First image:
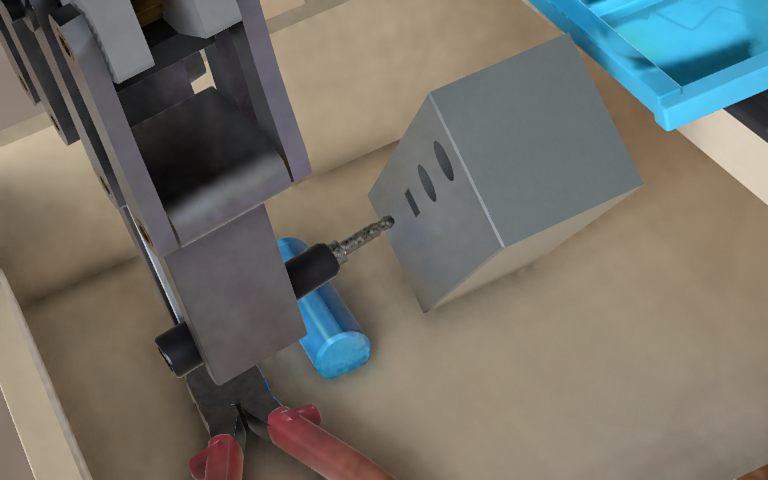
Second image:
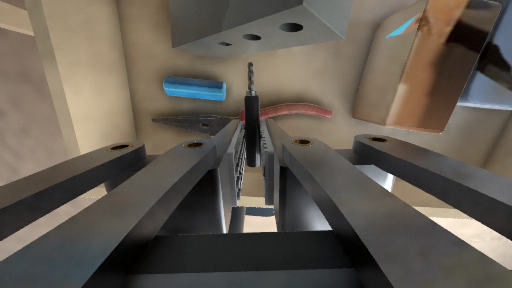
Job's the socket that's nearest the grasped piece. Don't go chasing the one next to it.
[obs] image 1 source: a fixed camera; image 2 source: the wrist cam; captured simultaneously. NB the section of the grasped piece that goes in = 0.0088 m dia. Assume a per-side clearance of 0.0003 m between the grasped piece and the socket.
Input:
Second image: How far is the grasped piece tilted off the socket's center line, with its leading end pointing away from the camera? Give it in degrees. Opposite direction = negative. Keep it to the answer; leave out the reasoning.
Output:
-4.4

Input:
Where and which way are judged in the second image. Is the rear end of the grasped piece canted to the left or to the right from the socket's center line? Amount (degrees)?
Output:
6.3° right

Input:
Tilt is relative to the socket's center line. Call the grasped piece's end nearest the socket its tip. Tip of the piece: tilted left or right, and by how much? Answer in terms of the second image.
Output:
Left by 6.3°

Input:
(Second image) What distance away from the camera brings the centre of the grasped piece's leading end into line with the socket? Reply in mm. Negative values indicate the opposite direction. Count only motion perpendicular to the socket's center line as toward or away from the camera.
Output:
-5.6
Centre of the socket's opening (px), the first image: [426, 183]
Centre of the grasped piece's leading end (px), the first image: [393, 218]
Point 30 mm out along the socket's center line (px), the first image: [309, 235]
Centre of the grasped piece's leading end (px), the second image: [250, 62]
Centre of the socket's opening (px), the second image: [251, 37]
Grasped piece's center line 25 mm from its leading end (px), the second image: [251, 109]
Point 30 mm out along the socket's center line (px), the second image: [247, 101]
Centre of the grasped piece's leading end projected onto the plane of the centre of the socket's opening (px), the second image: [251, 40]
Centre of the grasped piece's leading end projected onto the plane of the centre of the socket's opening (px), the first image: [431, 201]

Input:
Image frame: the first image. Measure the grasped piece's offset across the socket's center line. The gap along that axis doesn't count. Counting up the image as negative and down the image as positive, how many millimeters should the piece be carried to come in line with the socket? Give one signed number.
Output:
-4.3 mm
